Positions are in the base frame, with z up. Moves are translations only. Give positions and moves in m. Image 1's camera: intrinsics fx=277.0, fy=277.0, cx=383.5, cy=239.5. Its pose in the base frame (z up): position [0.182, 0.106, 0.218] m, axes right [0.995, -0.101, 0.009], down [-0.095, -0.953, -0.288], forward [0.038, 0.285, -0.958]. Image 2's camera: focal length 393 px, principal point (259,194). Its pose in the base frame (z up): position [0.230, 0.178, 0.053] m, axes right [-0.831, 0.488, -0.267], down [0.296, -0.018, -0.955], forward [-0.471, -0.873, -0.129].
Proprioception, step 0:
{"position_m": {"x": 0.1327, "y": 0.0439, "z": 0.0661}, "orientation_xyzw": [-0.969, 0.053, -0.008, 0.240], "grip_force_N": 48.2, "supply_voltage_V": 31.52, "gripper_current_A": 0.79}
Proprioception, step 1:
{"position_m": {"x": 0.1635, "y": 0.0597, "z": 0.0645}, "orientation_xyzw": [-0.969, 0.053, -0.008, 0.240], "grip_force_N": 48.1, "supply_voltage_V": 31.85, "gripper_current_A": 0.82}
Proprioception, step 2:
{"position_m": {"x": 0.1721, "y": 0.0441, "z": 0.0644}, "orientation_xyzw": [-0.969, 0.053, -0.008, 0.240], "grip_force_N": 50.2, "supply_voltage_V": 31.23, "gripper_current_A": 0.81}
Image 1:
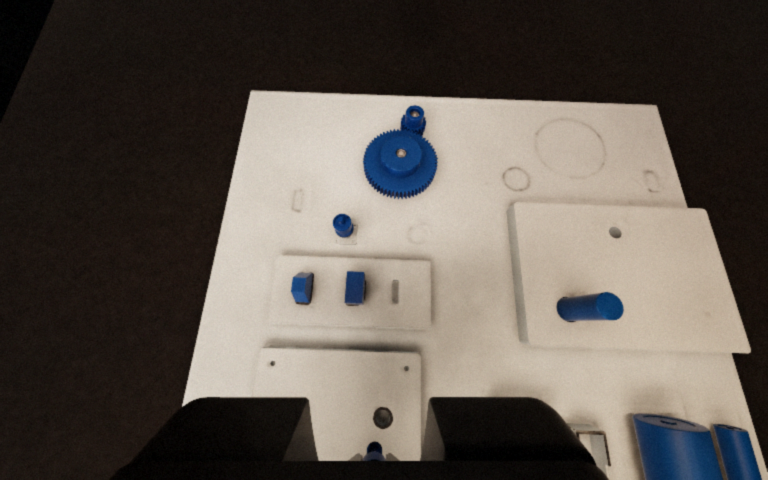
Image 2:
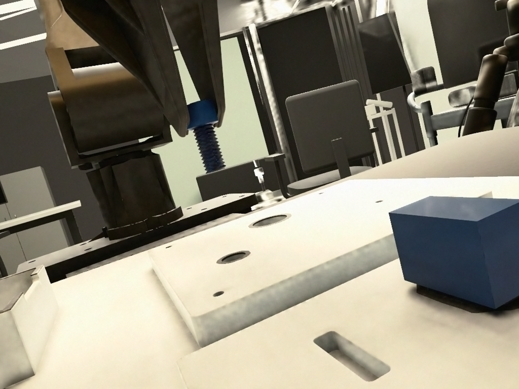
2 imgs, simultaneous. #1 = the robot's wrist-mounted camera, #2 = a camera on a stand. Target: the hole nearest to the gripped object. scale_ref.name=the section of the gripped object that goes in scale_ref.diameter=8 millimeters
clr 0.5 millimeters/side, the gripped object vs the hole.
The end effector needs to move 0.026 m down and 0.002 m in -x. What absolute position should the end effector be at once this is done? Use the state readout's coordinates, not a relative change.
{"x": 0.1701, "y": 0.0441, "z": 0.0384}
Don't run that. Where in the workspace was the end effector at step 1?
{"x": 0.1635, "y": 0.0597, "z": 0.0645}
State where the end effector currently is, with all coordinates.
{"x": 0.1721, "y": 0.0441, "z": 0.0644}
